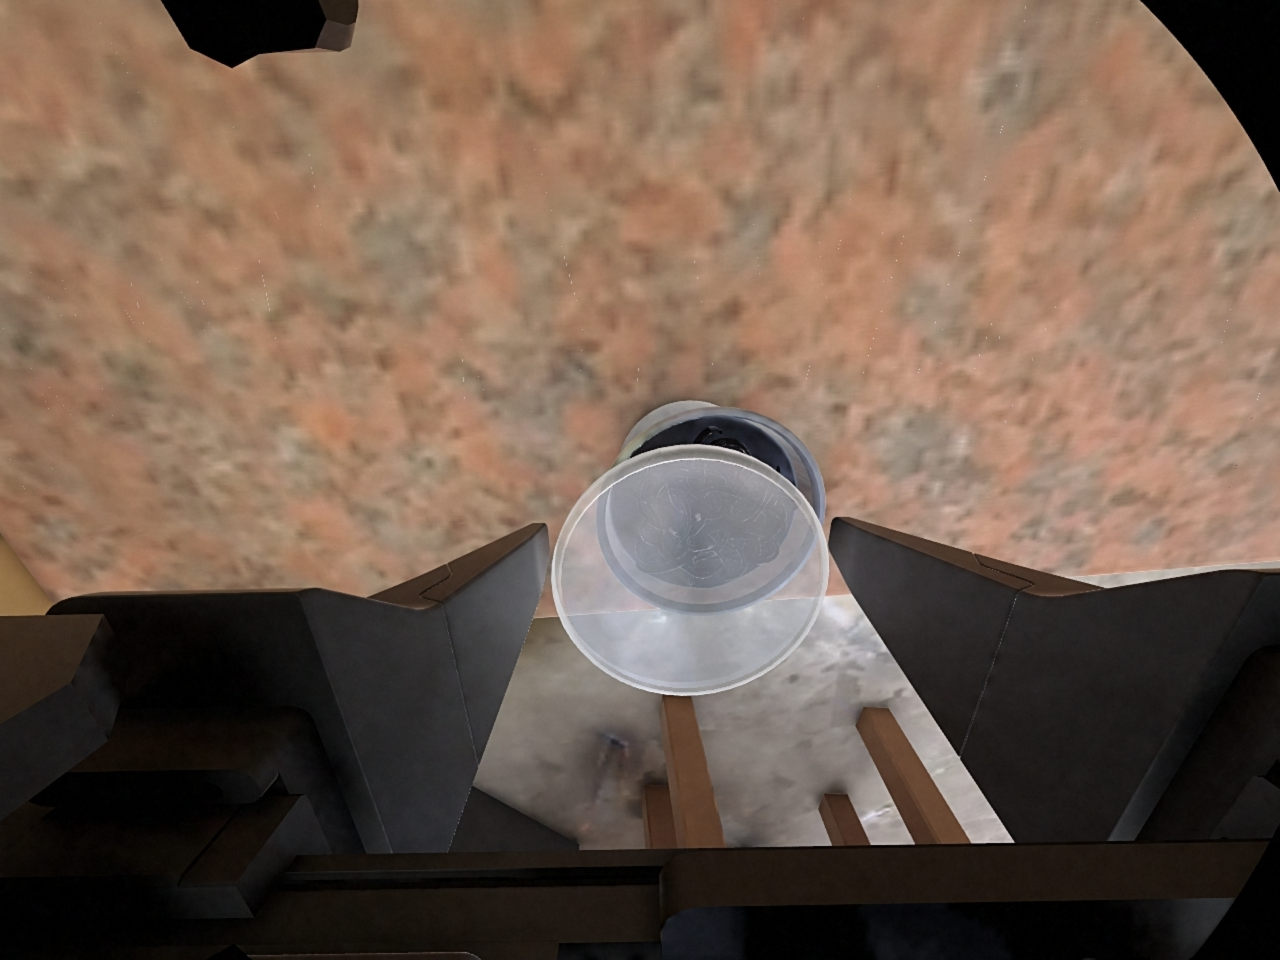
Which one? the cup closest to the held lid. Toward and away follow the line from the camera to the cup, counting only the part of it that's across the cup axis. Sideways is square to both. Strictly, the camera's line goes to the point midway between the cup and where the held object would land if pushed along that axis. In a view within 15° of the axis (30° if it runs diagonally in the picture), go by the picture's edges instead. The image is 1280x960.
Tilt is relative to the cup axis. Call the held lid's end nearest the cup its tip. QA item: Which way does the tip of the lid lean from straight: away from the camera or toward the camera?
The tip leans 4° away from the camera.
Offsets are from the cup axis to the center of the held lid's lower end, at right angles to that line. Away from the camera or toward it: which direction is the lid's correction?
Toward the camera.
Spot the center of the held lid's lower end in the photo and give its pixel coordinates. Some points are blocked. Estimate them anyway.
[687, 574]
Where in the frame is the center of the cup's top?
[711, 523]
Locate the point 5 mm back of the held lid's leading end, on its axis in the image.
[690, 583]
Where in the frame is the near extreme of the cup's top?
[675, 415]
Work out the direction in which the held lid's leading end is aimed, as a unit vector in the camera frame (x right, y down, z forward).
[-0.01, -0.29, 0.96]
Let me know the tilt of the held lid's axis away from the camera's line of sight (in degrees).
31°
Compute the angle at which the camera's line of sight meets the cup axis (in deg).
30°
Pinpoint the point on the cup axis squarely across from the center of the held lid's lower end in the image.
[723, 548]
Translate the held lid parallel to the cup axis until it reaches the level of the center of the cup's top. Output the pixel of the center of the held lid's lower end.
[680, 547]
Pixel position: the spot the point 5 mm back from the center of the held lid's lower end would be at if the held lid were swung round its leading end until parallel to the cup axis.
[690, 584]
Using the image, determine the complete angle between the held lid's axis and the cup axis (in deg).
4°
